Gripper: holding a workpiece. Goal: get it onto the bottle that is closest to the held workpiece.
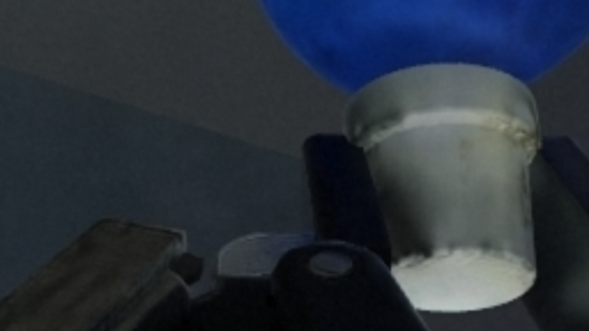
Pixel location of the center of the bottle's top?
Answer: (439, 88)

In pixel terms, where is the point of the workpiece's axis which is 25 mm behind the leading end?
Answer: (455, 285)

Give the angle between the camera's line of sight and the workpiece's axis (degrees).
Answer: 60 degrees

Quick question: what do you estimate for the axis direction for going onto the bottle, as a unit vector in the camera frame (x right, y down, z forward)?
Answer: [0.16, -0.85, 0.50]

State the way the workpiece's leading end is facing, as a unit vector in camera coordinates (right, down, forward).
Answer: [0.05, -0.83, 0.55]

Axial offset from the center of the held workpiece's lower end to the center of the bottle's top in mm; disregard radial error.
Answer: 3.7 mm

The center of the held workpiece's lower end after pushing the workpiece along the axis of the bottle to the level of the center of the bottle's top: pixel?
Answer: (437, 88)

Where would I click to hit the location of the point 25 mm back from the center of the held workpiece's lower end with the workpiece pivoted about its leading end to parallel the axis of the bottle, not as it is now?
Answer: (431, 286)

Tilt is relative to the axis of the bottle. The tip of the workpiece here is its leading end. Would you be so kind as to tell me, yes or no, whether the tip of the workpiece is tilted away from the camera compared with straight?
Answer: Yes

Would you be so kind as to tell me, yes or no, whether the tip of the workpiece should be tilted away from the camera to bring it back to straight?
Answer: No

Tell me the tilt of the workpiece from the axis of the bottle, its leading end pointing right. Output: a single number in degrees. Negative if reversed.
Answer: -7

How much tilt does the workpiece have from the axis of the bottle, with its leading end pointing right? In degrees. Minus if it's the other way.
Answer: -7

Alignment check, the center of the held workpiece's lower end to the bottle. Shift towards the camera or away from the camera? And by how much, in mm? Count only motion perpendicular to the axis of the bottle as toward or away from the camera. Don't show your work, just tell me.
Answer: Towards, 0.3 mm
